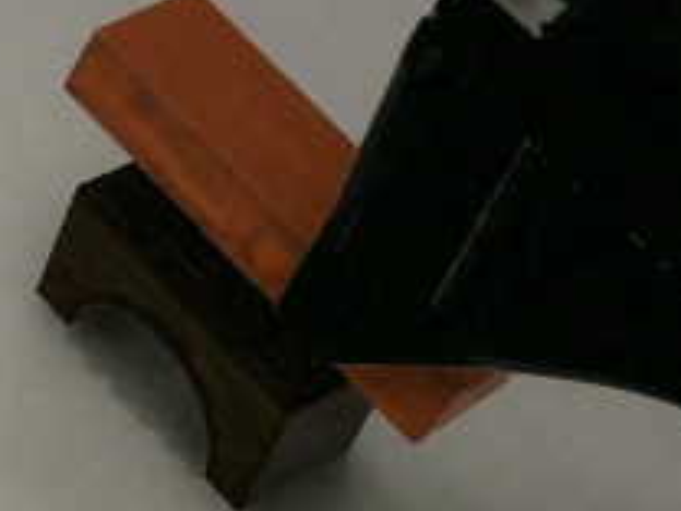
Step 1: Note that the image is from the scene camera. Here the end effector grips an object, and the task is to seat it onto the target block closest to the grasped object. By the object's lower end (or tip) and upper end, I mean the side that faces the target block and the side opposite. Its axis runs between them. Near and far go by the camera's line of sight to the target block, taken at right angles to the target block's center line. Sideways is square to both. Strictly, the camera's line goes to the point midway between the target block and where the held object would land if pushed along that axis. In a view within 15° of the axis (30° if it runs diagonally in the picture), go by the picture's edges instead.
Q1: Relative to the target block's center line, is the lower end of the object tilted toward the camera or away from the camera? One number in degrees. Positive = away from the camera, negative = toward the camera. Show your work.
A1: If it were straight, the object would be seen about 47° from end-on
It's seen about 53° from end-on
Its upper end leans 53 - 47 = 6° away from the camera, so its lower end points toward the camera
Final answer: -6
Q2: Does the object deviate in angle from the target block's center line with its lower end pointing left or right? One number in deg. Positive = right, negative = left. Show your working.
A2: Lower end at (281,236)
10 mm back along its center line: (308,198)
If it were straight, that would be at (300,197)
The difference has a component of 7.7 px right
At about 5.87 px/mm, that's 7.7 / 5.87 = 1.3 mm
Its upper end leans asin(1.3 / 10) = 7° that way, so its lower end points left
Final answer: -7
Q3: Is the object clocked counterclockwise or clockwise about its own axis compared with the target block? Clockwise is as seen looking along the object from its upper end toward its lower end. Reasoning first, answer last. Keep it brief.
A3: Across its lower end, its midline runs from (110,64) to (458,416)
Matched to the target block, that would run from (128,58) to (442,425)
So it's rolled about 6° counterclockwise
Final answer: Counterclockwise
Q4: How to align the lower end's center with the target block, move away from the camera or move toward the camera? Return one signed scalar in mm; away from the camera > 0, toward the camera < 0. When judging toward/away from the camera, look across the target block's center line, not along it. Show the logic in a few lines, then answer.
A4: Lower end at (281,236), target block at (240,268)
Gap along the axis ≈ 12.1 mm
Pushed straight on, it lands at (258,282)
Its miss has a component of 4.8 px toward the camera
Scale that way ≈ 3.93 px/mm
Offset = 4.8 / 3.93 = 1.2 mm
Final answer: 1.2
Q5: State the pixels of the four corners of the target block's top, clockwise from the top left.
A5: (73,183), (193,131), (408,354), (290,417)
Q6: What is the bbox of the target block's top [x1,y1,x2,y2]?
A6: [73, 131, 408, 417]
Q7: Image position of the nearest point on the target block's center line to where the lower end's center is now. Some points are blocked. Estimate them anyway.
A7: (262,222)
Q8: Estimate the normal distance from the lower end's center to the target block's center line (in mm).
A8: 4.2 mm
